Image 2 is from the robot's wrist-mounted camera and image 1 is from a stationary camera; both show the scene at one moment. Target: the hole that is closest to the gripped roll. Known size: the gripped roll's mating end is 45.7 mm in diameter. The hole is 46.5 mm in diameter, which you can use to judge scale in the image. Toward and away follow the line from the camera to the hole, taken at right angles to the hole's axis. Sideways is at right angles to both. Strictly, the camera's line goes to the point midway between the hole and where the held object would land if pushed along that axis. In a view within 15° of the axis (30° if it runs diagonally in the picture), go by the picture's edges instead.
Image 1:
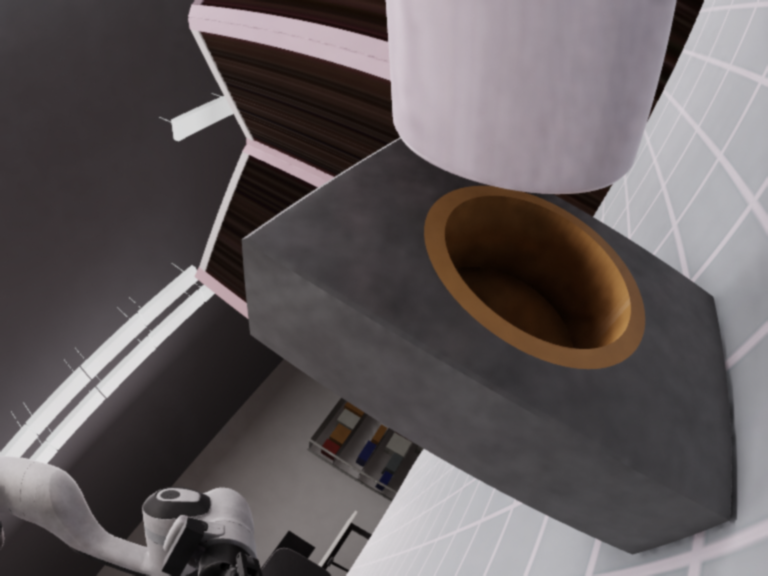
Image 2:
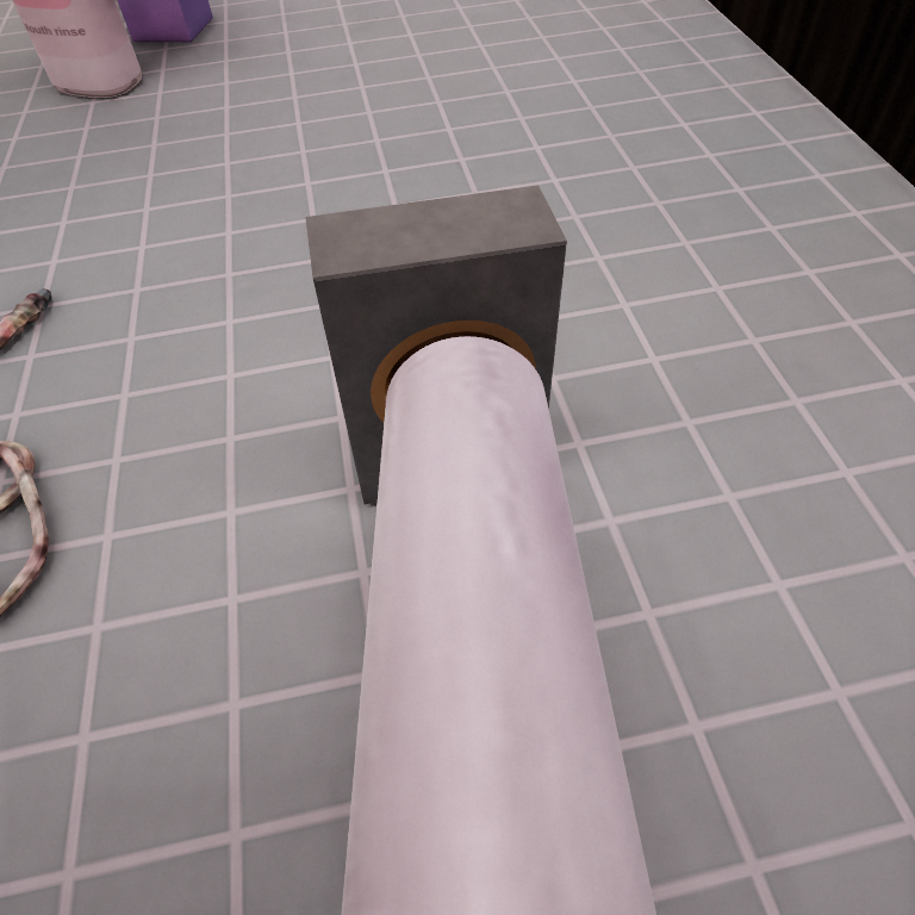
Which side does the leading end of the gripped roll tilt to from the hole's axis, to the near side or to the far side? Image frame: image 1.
far side
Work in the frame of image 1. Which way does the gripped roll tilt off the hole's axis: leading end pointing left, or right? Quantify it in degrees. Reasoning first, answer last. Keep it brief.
Leading end at [515, 127]
10 mm back along its center line: [521, 78]
If it were straight, that would be at [534, 80]
The difference has a component of 11.3 px left
At about 5.64 px/mm, that's 11.3 / 5.64 = 2.0 mm
Its back end leans asin(2.0 / 10) = 12° that way, so its leading end points right
=> right, 12°
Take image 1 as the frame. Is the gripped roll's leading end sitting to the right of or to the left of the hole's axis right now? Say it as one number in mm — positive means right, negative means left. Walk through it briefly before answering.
Leading end at [515, 127], hole at [545, 260]
Gap along the axis ≈ 24.1 mm
Pushed straight in, it lands at [474, 224]
Its miss has a component of 79.4 px left
Scale that way ≈ 4.56 px/mm
Offset = 79.4 / 4.56 = 17.4 mm
=> -17.4
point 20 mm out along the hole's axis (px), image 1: [588, 186]
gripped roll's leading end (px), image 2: [465, 403]
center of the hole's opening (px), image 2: [454, 386]
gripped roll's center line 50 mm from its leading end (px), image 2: [473, 526]
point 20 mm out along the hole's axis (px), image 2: [467, 431]
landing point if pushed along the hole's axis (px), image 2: [449, 347]
